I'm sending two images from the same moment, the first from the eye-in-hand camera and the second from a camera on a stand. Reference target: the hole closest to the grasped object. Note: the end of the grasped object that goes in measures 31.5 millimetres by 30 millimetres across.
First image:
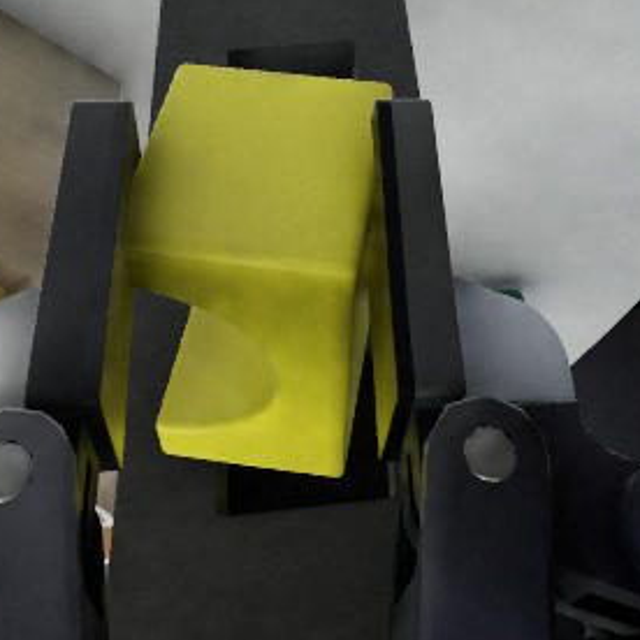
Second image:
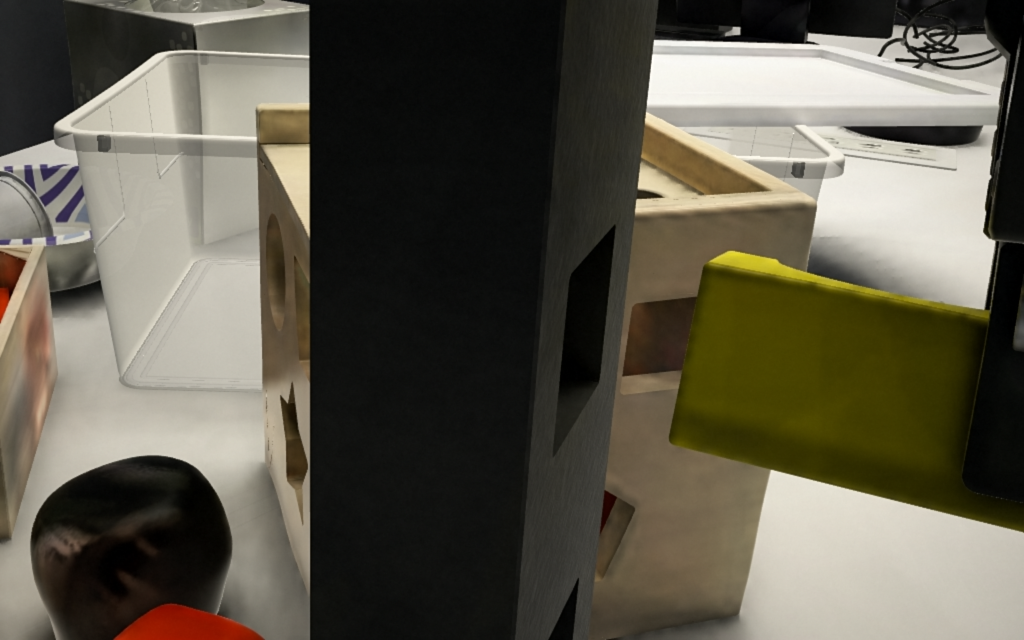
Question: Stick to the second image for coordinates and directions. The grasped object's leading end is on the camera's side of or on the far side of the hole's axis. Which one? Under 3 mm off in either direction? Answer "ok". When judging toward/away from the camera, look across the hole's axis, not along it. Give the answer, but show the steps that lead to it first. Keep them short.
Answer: The second image: leading end at [697, 341], hole at [585, 336]
The first image: leading end at [273, 375], hole at [305, 412]
Let g be the gap along the axis, d the offset away from the second image's camera, and s the offset downward in the second image
s ≈ -2.7 mm
In the second image it looks 19.5 mm out along the axis: 0.98 g + 0.21 d = 19.5
In the first image it looks -4.8 mm across the axis (right is positive): -0.91 d + 0.42 s = -4.8
Solving: g = 19.0 mm, d = 4.0 mm
Final answer: Far side

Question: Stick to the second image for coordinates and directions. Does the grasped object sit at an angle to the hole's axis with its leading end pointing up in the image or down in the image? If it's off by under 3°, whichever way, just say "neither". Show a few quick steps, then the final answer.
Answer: Leading end at [697, 341]
30 mm back along its center line: [874, 379]
If it were straight, that would be at [875, 373]
The difference has a component of 5.9 px down in the image
At about 5.97 px/mm, that's 5.9 / 5.97 = 1.0 mm
Its back end leans asin(1.0 / 30) = 2° that way, so its leading end points up in the image
Final answer: neither

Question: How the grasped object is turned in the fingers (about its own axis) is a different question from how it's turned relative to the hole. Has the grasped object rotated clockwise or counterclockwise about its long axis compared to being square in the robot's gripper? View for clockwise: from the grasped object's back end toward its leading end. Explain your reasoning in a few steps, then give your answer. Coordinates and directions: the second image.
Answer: Across its leading end, its midline runs from [680, 427] to [715, 253]
Square in the fingers, that would run from [684, 421] to [712, 256]
So it's rolled about 13° clockwise
Final answer: Clockwise

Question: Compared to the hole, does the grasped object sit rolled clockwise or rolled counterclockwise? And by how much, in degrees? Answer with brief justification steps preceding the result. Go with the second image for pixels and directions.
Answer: Across its leading end, its midline runs from [680, 427] to [715, 253]
Matched to the hole, that would run from [684, 420] to [712, 257]
So it's rolled about 13° clockwise
Final answer: Clockwise, 13°
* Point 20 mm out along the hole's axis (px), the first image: [301, 365]
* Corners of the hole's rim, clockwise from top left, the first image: [220, 334], [382, 322], [400, 500], [215, 516]
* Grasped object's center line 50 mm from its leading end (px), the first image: [258, 203]
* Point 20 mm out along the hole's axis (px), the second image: [697, 357]
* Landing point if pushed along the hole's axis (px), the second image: [592, 322]
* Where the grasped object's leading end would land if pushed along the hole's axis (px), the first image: [279, 419]

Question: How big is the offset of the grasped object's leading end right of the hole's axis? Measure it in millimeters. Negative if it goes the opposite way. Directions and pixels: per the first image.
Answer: -4.8

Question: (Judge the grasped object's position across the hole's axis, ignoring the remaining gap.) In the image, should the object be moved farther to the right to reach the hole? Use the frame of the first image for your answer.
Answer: Yes
